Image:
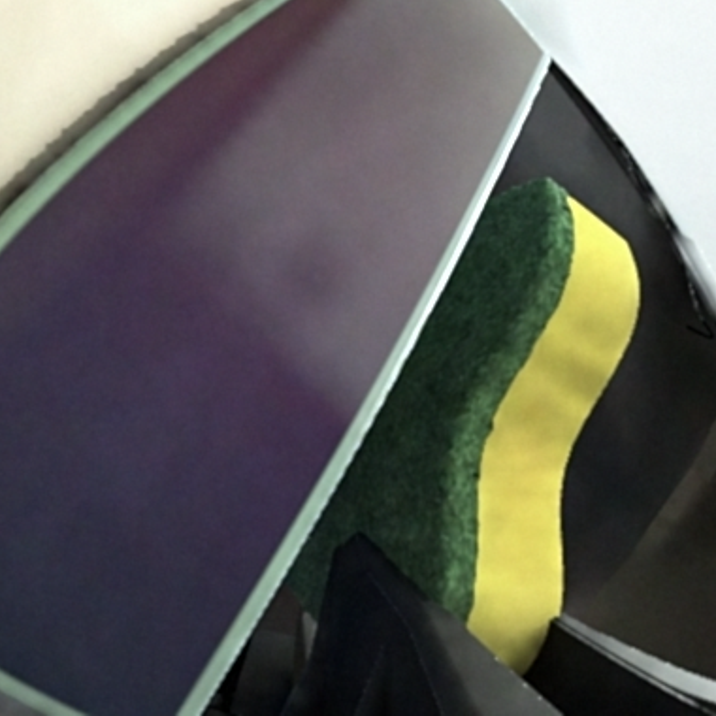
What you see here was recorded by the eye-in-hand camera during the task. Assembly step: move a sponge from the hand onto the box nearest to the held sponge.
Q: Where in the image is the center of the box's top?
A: (320, 325)

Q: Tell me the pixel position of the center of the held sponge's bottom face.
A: (390, 408)

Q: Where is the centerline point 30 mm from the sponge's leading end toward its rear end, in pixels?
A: (493, 447)

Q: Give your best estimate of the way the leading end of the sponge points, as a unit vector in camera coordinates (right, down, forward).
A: [-0.85, -0.44, -0.28]

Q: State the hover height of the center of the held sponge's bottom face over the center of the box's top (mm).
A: 30.2 mm

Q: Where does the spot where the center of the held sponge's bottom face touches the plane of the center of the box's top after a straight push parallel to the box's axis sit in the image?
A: (285, 322)

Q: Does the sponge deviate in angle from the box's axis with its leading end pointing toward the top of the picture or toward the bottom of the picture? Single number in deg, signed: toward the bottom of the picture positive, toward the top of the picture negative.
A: 15.2

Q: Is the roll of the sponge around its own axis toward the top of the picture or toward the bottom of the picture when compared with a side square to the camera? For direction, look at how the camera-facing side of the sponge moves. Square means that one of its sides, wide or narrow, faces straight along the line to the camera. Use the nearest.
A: up

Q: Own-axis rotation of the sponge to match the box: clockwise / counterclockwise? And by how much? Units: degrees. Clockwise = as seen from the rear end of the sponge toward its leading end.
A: clockwise, 7.3 degrees

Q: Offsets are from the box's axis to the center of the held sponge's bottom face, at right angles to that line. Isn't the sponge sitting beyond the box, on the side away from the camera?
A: Yes

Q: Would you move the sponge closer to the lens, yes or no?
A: Yes

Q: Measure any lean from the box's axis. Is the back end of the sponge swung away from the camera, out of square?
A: No
